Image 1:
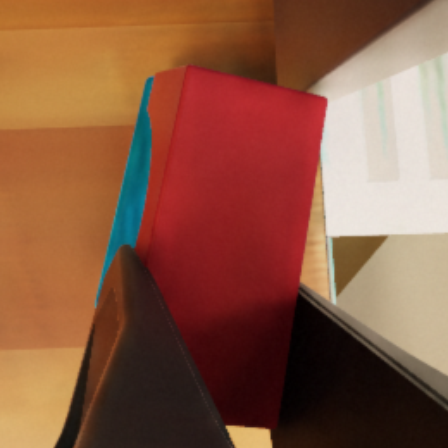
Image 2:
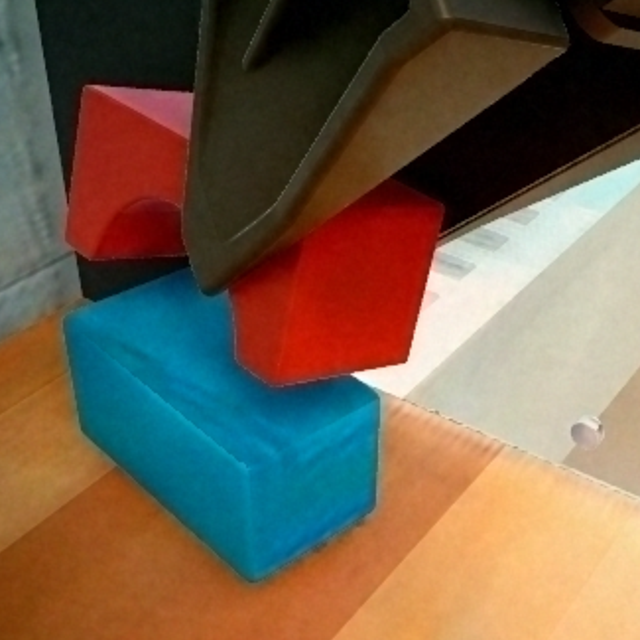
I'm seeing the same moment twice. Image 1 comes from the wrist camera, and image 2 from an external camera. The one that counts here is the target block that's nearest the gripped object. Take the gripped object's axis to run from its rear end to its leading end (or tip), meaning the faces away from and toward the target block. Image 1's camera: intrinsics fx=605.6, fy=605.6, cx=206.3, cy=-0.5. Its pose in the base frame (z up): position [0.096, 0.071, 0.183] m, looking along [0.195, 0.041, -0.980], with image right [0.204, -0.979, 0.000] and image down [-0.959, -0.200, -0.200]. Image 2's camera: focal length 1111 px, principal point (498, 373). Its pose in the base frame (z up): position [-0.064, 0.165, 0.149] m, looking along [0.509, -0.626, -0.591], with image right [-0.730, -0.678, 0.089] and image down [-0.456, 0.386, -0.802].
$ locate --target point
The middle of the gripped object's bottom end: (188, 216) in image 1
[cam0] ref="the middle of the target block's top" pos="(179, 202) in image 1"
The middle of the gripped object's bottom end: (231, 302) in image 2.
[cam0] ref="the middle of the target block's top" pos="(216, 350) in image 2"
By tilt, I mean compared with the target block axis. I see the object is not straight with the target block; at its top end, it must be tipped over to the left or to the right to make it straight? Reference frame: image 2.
It must be tipped to the left.

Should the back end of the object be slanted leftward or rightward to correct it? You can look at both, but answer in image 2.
It should be slanted leftward.

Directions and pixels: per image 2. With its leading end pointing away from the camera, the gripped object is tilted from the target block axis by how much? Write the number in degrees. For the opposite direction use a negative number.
-11

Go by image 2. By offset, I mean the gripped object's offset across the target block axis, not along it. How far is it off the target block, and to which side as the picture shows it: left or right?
3.1 mm to the right

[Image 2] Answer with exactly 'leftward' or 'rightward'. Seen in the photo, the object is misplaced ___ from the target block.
rightward

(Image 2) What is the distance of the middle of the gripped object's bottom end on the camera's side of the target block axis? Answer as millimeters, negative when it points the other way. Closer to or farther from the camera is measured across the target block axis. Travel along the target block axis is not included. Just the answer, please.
-0.6
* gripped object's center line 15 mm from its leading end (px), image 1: (208, 229)
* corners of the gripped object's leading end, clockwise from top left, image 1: (154, 71), (272, 99), (224, 367), (91, 353)
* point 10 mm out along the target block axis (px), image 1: (177, 208)
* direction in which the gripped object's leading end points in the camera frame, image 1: [-0.30, 0.16, 0.94]
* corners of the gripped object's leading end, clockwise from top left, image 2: (61, 242), (200, 236), (408, 365), (272, 390)
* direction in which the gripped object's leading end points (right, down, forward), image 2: [-0.26, 0.89, 0.36]
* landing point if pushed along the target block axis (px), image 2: (234, 348)
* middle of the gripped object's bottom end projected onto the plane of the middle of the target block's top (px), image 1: (190, 210)
